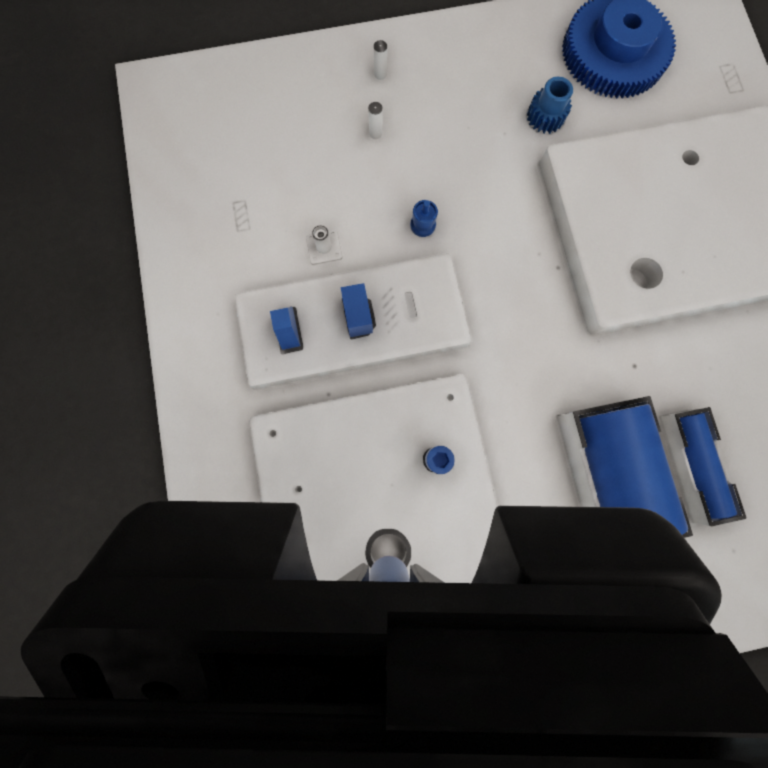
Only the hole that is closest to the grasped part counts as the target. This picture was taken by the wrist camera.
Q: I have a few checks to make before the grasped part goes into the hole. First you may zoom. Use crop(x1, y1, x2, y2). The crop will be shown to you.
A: crop(320, 530, 420, 630)
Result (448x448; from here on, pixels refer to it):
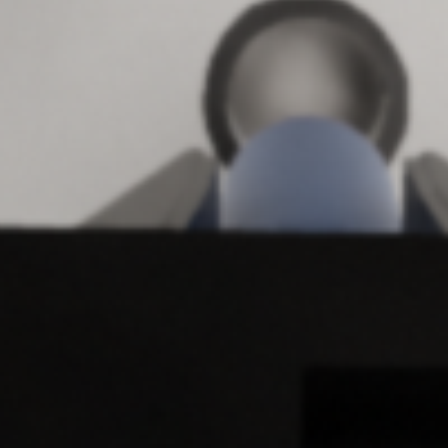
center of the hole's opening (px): [306, 101]
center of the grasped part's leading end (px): [308, 207]
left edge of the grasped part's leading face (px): [220, 207]
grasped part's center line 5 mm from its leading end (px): [309, 220]
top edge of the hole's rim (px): [306, 16]
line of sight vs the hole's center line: 11.3 degrees
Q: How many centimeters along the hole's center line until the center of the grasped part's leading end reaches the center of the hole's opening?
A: Unclear when looking along the axis: roughly 1.80 to 4.20 cm. A look from the side would help.
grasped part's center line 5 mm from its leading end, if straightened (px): [309, 221]
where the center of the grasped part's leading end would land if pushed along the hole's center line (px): [303, 131]
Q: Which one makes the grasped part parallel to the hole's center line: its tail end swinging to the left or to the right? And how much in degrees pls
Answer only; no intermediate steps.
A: right, 0.6 degrees
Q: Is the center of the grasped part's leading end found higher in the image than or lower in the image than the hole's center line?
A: lower
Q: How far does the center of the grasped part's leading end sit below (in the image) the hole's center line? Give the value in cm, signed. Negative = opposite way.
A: 0.31
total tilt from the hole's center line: 1.3 degrees
